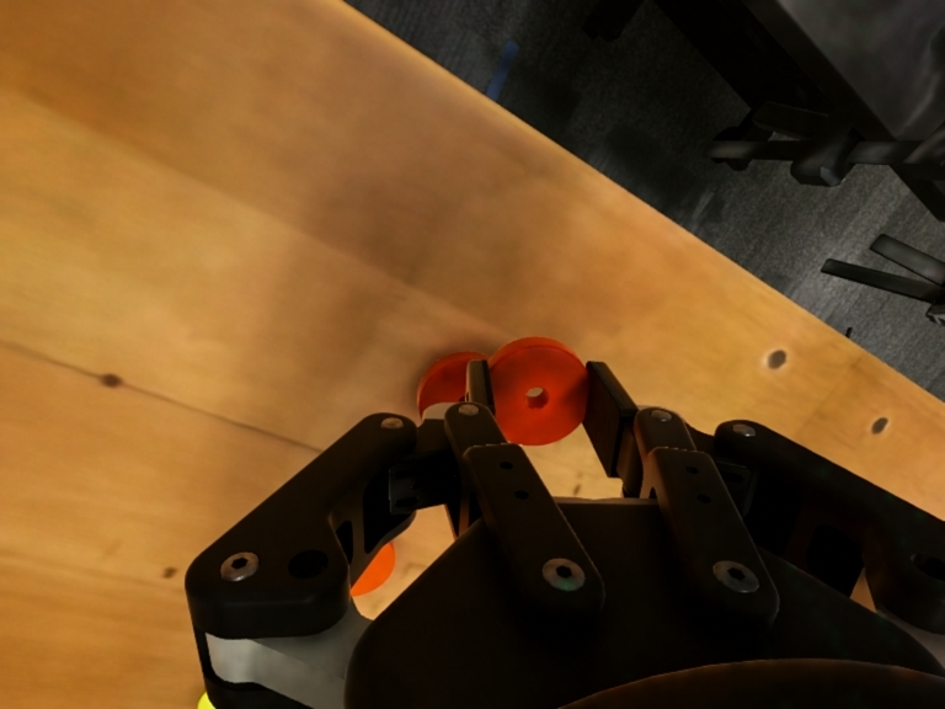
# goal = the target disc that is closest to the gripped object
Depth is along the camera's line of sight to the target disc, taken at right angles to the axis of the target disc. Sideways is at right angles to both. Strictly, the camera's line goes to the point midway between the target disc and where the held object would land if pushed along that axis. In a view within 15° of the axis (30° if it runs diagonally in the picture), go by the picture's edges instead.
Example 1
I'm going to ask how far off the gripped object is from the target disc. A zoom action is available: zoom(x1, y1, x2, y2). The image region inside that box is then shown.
zoom(370, 130, 710, 470)
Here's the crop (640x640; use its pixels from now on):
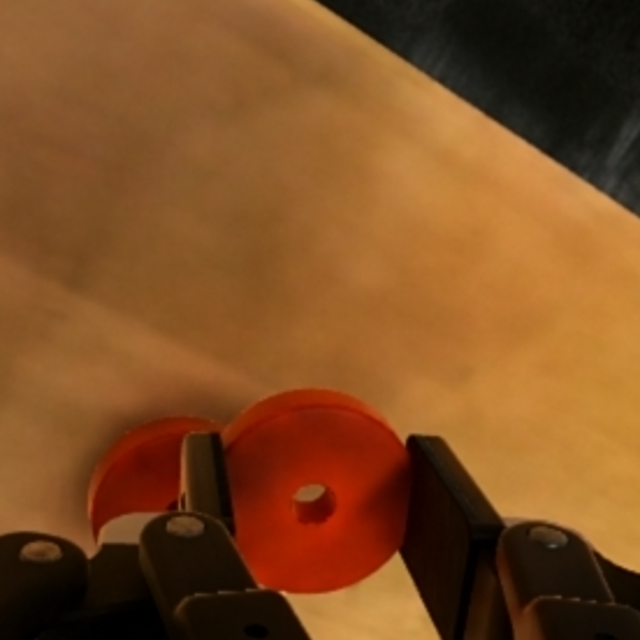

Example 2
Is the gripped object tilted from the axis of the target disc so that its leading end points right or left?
right

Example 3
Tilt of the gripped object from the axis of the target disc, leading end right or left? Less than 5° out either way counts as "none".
right

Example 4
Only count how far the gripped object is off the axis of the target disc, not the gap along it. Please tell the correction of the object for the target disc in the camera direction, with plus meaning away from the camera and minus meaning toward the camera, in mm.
+5 mm

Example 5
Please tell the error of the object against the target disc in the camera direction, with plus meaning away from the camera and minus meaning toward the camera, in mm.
-5 mm

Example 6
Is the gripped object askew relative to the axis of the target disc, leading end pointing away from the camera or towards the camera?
away

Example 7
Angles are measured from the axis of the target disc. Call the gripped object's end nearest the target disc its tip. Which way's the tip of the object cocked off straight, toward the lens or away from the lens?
Away

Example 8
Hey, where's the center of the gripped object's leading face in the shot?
(305, 482)

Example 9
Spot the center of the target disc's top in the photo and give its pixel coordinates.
(182, 515)

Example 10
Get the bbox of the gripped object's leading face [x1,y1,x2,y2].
[204, 386, 406, 570]

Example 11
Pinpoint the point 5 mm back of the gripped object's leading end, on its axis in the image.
(310, 494)

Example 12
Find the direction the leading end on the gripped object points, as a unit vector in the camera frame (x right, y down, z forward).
[-0.03, -0.36, 0.93]

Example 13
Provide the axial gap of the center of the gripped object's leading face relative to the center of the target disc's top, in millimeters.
19 mm

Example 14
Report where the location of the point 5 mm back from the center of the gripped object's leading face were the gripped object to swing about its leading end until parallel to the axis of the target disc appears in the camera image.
(314, 494)

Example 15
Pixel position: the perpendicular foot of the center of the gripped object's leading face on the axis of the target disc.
(200, 563)

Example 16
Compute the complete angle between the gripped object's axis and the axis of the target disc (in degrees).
9°
